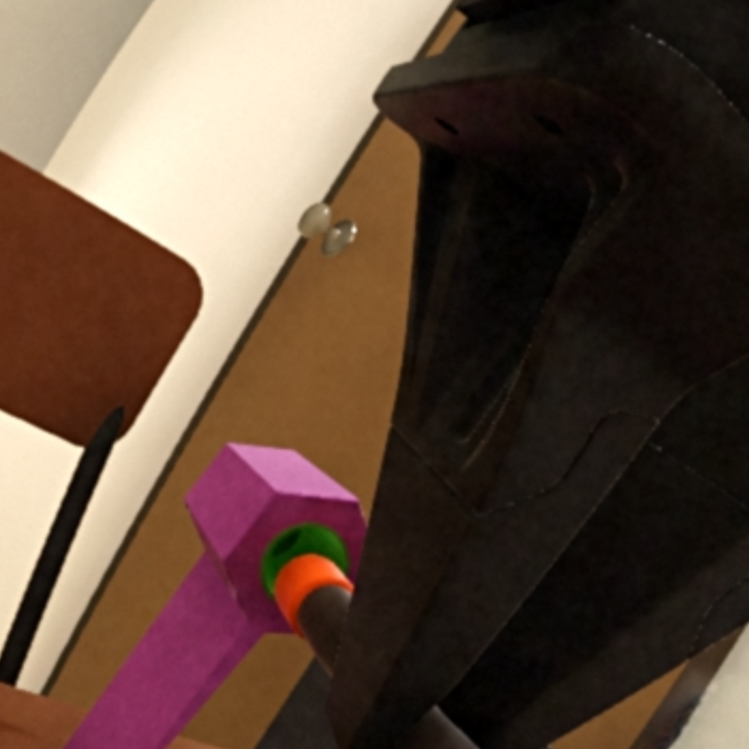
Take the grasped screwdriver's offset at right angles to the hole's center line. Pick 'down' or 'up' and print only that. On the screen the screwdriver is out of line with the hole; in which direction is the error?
down
